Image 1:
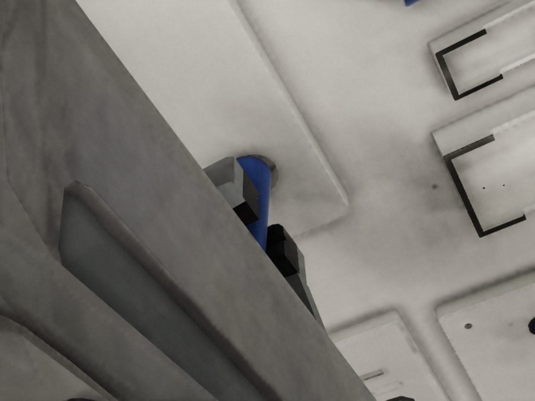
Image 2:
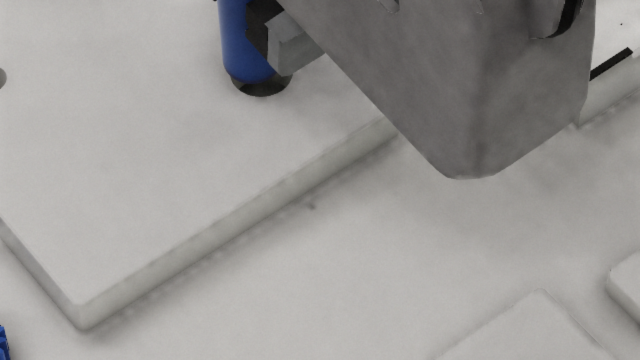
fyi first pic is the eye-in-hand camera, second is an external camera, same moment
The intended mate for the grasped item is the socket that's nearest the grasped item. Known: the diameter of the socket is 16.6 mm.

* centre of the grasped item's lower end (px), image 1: (249, 173)
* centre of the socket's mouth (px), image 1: (255, 175)
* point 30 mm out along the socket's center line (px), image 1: (250, 221)
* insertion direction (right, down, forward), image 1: [0.03, -0.53, 0.84]
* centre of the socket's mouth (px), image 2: (261, 71)
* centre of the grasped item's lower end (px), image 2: (252, 59)
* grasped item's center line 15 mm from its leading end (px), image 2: (250, 29)
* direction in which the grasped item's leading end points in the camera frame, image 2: [0.01, 0.47, 0.88]
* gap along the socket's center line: 3 mm
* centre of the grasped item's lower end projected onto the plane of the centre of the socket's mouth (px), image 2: (252, 65)
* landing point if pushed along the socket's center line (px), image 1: (249, 169)

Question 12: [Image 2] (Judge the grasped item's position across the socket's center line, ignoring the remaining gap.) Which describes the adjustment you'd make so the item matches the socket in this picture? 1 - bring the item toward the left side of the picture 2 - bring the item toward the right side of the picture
2

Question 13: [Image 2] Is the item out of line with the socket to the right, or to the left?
left

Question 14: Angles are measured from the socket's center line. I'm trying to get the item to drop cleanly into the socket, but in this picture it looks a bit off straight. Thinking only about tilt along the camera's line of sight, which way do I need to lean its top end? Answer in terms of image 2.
Away from the camera

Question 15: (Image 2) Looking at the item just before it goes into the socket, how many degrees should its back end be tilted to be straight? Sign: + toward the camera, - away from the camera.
-8°

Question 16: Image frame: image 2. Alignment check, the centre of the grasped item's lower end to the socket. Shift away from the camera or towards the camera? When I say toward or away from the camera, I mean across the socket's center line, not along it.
towards

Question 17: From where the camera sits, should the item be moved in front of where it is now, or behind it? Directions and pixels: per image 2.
in front

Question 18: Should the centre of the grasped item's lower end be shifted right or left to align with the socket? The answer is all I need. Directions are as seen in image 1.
right

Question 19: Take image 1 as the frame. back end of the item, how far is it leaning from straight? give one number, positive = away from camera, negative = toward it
+8°

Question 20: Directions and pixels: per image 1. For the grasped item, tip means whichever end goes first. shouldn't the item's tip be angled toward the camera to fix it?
no
